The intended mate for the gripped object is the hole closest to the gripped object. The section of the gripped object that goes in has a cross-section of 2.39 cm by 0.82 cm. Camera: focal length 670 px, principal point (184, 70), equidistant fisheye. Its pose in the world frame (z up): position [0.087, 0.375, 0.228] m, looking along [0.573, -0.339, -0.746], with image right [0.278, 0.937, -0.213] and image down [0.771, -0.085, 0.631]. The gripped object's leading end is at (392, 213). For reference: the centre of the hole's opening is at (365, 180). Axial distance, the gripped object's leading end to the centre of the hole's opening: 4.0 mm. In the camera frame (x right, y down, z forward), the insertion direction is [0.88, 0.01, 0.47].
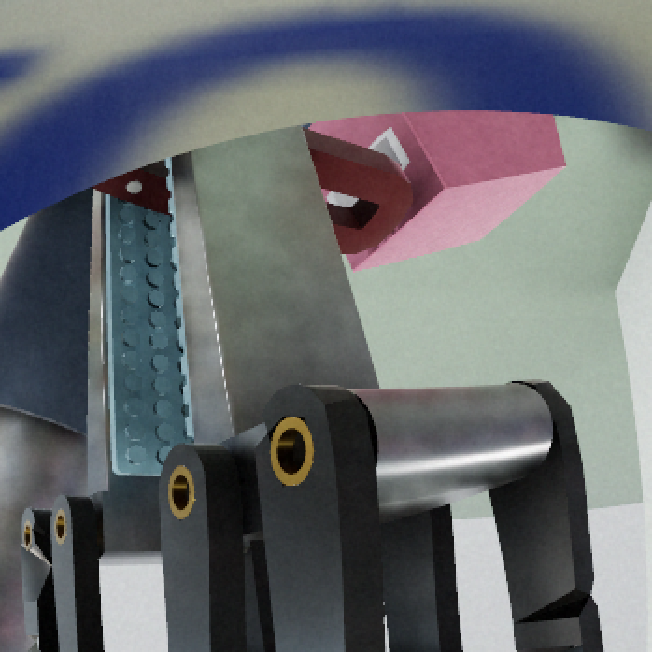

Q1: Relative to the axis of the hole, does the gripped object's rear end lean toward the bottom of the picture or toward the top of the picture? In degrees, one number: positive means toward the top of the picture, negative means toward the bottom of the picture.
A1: 18.3

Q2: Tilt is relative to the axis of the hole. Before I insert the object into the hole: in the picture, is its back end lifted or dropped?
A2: Lifted

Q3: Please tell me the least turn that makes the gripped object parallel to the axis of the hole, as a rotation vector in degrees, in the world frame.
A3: [-12, 13, 5]

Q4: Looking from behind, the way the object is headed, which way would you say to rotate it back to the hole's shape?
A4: Clockwise.

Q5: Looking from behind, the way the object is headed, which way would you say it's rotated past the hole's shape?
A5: Counterclockwise.

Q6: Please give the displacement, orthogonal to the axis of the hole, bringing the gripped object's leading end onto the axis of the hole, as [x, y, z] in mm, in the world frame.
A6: [1.0, -9.6, -11.0]

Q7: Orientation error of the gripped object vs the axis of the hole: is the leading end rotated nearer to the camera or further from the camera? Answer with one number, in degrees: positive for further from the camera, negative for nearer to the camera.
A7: -2.3

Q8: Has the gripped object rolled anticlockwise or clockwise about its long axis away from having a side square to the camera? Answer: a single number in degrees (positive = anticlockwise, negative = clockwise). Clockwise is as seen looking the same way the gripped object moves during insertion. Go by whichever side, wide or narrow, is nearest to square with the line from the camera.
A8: -33.8

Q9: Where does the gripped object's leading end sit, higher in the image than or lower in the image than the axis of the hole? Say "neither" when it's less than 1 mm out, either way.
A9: Lower

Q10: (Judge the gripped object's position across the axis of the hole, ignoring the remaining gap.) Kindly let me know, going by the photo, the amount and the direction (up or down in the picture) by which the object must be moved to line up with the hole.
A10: Up, 8.6 mm

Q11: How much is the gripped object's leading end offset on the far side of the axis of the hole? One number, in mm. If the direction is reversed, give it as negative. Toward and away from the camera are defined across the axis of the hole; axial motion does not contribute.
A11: -11.8

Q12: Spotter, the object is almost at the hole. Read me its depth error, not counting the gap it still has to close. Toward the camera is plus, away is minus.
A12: +11.8 mm
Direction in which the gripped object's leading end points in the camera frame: [0.89, 0.30, 0.34]
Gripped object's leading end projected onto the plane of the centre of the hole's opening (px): (404, 211)
